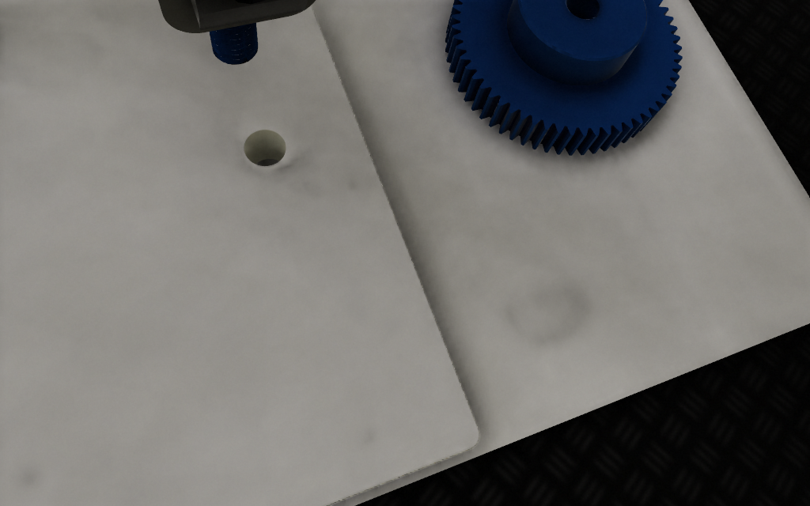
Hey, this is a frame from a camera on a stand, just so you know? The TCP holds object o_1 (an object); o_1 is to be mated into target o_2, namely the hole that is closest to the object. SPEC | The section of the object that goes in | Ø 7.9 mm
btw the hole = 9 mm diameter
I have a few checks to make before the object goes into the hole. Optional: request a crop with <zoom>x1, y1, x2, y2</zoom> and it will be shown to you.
<zoom>140, 0, 370, 230</zoom>
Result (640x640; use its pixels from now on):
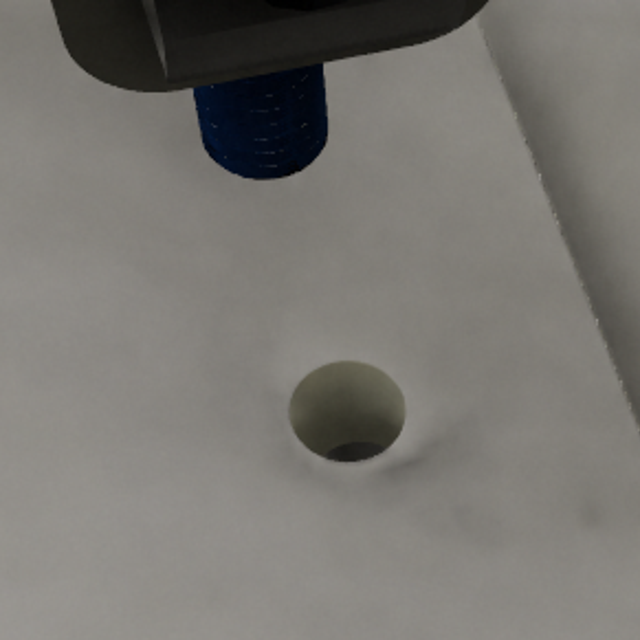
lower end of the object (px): (265, 130)
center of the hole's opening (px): (348, 410)
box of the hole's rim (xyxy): [290, 361, 404, 459]
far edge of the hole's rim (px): (339, 361)
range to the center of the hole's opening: 14.8 cm
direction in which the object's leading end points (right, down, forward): [-0.15, 0.37, 0.92]
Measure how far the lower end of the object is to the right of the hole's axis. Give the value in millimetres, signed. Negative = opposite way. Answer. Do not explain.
-2
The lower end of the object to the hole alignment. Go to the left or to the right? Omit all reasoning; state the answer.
right
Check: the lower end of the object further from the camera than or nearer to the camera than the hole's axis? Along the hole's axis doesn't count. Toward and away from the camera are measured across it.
further
